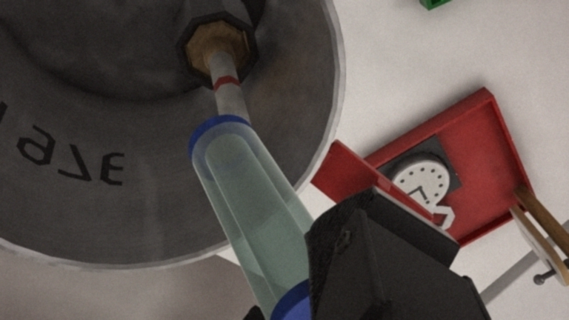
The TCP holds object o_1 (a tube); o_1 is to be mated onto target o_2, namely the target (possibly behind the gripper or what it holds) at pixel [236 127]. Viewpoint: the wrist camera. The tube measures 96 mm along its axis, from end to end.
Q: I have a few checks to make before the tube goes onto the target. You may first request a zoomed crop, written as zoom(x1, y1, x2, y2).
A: zoom(140, 100, 280, 240)
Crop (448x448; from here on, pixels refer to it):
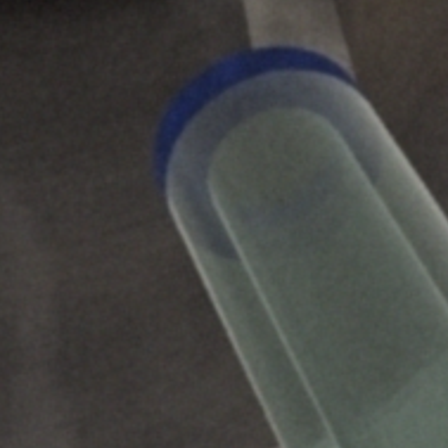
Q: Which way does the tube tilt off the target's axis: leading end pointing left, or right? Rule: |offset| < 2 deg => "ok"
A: left
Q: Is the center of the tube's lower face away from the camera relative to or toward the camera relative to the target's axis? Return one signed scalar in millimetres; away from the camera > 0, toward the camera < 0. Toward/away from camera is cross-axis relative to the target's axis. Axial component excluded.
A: 1
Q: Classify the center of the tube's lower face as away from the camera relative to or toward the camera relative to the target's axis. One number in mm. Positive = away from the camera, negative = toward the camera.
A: 1
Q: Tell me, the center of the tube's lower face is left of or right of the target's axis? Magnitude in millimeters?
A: left, 7 mm
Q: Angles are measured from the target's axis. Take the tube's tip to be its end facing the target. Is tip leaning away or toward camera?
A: toward
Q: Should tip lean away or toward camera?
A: away
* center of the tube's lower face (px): (262, 143)
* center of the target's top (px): (309, 89)
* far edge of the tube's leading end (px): (280, 230)
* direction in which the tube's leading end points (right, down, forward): [-0.37, -0.53, 0.76]
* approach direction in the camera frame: [-0.19, -0.54, 0.82]
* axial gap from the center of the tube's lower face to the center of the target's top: 9 mm
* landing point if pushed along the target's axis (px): (255, 107)
